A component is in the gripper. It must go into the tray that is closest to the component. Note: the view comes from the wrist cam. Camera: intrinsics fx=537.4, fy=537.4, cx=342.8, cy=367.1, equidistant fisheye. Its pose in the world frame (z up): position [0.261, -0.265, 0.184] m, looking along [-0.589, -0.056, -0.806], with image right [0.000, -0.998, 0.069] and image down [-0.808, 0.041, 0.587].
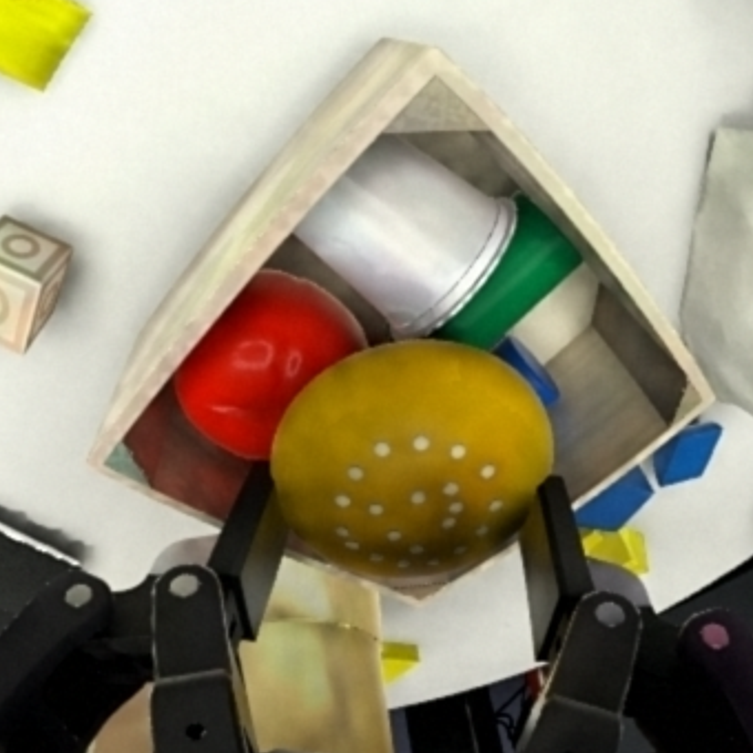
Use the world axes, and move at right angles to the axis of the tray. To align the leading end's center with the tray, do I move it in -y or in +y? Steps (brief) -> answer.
Move right ≈ 5.4 mm, along [0.27, -0.96, 0.00]
Move away from the camera ≈ 3.3 mm, along [-0.96, -0.27, 0.00]
y: 5.4 × -0.96 + 3.3 × -0.27 = -6.1 mm
So: -y
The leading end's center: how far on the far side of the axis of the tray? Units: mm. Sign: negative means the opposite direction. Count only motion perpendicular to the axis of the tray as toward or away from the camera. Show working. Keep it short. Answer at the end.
Leading end at [411, 454], tray at [429, 437]
Gap along the axis ≈ 7.4 mm
Pushed straight in, it lands at [406, 433]
Its miss has a component of 9.4 px towards the camera
Scale that way ≈ 2.81 px/mm
Offset = 9.4 / 2.81 = 3.3 mm
So: -3.3
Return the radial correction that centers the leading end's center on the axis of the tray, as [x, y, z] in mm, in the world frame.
[-1.8, -6.1, 0.0]
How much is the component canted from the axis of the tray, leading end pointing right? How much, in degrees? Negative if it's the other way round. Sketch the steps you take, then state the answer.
Leading end at [411, 454]
20 mm back along its center line: [423, 517]
If it were straight, that would be at [425, 520]
The difference has a component of 1.9 px left
At about 4.71 px/mm, that's 1.9 / 4.71 = 0.4 mm
Its tail end leans asin(0.4 / 20) = 1° that way, so its leading end points right
So: 1
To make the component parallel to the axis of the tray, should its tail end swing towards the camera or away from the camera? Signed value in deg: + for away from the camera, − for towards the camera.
4
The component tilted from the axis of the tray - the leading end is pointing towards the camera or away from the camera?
away
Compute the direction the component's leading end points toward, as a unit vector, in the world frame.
[-0.06, -0.04, -1.00]
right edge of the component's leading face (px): [540, 421]
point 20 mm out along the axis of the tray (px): [445, 497]
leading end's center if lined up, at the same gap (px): [435, 458]
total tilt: 4 degrees
